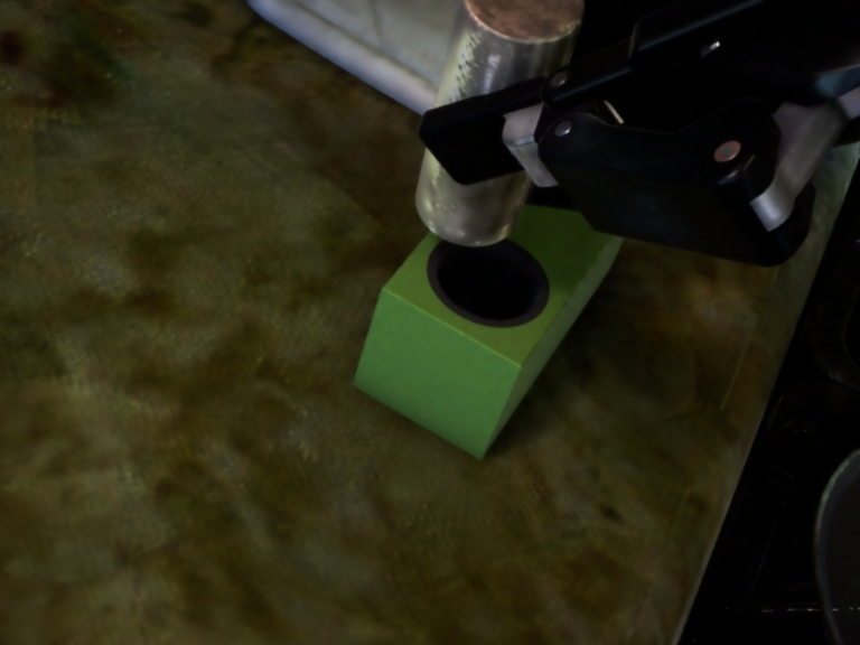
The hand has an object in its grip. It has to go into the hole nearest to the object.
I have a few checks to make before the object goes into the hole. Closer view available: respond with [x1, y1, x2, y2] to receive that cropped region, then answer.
[250, 0, 780, 530]
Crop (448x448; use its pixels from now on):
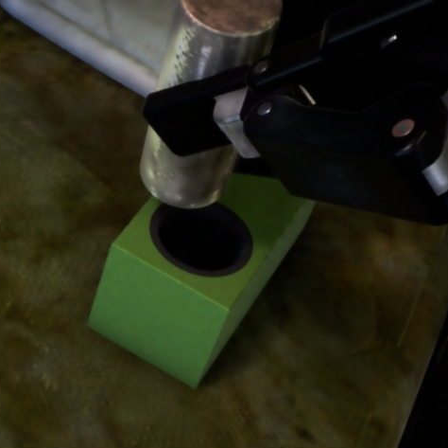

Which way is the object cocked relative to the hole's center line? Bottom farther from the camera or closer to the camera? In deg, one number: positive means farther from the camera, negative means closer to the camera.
8

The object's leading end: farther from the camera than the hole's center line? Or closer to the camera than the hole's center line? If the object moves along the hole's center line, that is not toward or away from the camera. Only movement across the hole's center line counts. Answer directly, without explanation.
farther

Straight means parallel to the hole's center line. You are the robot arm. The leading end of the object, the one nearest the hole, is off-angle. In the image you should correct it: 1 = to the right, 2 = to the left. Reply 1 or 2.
2

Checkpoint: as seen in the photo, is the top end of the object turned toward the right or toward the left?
left
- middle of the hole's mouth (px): [201, 235]
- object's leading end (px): [183, 173]
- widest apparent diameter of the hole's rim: 90 px
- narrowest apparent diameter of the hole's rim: 64 px
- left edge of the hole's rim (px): [158, 220]
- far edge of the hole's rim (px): [211, 206]
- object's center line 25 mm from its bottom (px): [197, 123]
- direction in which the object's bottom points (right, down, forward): [-0.15, 0.56, 0.82]
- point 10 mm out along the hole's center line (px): [209, 216]
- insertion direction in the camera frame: [-0.22, 0.64, 0.74]
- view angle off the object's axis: 40°
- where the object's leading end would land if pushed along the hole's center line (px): [167, 220]
